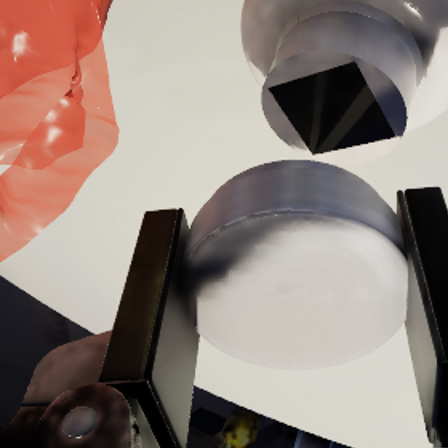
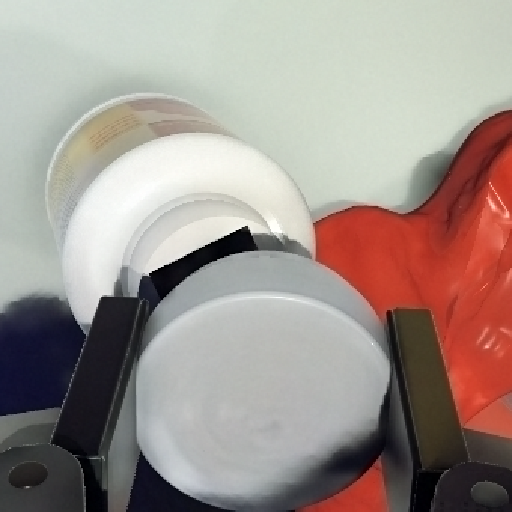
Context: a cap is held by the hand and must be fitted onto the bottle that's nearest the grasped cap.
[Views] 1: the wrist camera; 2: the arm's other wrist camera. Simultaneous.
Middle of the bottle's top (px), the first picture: x=331, y=112
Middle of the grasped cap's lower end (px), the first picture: x=295, y=239
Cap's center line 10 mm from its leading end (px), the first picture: x=295, y=277
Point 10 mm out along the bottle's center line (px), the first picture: x=321, y=145
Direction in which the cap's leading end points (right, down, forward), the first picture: [0.04, -0.66, 0.75]
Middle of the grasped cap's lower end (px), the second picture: x=264, y=349
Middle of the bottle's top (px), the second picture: x=219, y=294
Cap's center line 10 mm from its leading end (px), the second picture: x=264, y=387
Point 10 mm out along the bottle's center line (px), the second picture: x=231, y=313
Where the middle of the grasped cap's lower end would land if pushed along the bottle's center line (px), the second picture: x=218, y=283
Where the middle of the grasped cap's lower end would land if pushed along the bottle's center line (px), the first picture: x=333, y=121

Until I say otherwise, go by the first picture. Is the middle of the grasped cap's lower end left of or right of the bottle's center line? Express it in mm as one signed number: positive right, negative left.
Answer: 0.9

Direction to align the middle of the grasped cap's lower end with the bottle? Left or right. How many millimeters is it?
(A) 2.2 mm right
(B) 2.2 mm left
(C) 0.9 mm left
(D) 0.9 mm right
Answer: C

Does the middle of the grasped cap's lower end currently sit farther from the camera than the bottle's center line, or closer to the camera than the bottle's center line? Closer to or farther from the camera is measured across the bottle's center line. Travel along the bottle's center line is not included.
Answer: Farther

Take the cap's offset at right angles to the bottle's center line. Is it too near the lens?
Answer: No

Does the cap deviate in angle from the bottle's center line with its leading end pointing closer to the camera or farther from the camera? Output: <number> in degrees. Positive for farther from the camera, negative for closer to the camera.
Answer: 16

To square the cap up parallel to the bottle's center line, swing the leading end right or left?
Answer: Right

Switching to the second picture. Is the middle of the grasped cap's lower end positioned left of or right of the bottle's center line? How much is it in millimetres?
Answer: 0.1 mm left

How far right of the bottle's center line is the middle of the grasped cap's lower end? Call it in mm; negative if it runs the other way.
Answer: -0.1

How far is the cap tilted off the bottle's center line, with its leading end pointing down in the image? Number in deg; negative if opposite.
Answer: -10

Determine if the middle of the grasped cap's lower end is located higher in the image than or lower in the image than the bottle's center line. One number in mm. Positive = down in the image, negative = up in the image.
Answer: -2.4

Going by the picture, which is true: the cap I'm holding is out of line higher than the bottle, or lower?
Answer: higher
